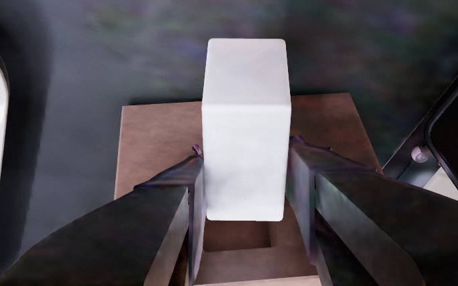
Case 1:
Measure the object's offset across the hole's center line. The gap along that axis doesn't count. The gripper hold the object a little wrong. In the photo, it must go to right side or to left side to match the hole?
Left side

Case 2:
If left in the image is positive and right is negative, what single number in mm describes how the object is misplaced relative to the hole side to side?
-2.5 mm

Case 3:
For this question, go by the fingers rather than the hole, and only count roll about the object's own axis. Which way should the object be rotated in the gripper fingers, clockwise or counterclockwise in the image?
Counterclockwise

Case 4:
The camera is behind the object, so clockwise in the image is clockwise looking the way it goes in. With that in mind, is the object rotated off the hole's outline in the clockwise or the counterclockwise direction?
It's rotated off in the clockwise direction.

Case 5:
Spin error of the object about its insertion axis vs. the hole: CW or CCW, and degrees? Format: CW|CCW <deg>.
CW 6
